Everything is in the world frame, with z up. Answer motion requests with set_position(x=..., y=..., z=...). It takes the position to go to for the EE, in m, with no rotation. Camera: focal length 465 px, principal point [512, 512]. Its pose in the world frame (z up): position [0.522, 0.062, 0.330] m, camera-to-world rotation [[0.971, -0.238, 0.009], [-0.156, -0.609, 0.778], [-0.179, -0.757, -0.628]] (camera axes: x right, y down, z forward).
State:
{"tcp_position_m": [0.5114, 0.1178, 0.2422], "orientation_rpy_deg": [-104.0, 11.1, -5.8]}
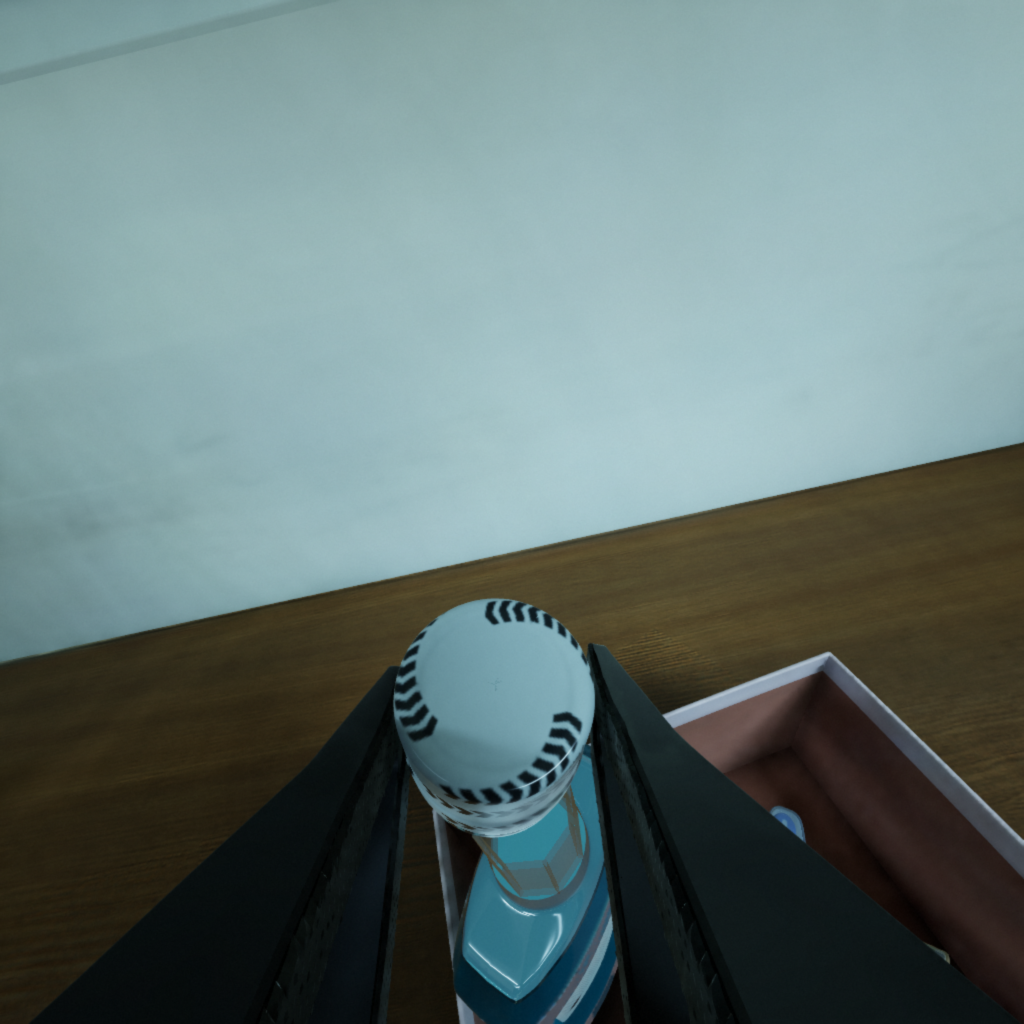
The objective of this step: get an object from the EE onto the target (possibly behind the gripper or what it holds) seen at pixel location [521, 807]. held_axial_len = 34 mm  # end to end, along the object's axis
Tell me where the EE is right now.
[0.5114, 0.1178, 0.2422]
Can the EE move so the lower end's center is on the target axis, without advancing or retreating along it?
set_position(x=0.5116, y=0.1156, z=0.2422)
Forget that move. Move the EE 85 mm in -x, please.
set_position(x=0.4264, y=0.1178, z=0.2422)
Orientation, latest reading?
[-104.0, 11.1, -5.8]
